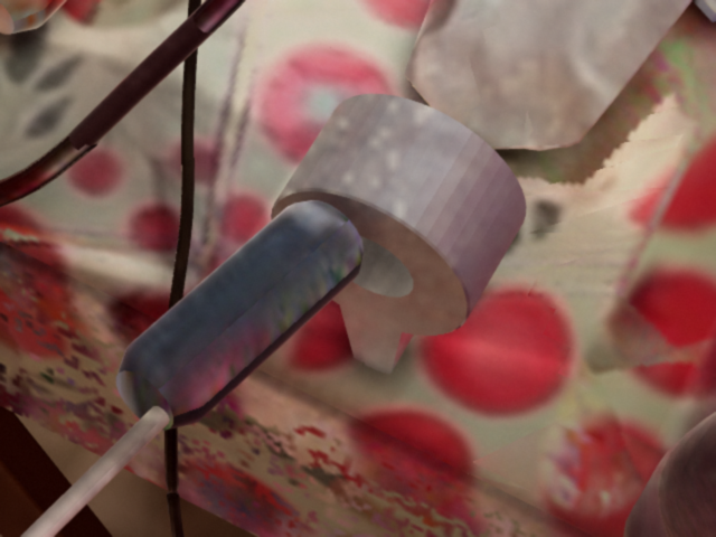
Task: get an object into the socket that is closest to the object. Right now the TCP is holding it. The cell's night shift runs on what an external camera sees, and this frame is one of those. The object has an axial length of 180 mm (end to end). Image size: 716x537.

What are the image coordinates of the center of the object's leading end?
(335, 230)
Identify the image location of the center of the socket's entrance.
(368, 265)
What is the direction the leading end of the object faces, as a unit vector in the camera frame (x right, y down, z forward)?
[0.62, -0.58, 0.53]
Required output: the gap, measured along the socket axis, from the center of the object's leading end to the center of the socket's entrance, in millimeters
5.0 mm
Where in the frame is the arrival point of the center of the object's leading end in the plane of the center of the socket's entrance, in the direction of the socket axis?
(345, 213)
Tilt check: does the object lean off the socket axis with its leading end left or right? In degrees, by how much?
right, 13°
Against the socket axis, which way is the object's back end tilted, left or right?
left
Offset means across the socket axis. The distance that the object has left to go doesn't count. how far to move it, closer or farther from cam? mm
farther, 15.4 mm
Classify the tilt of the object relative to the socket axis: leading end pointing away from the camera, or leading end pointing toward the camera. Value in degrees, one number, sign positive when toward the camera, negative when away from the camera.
-5
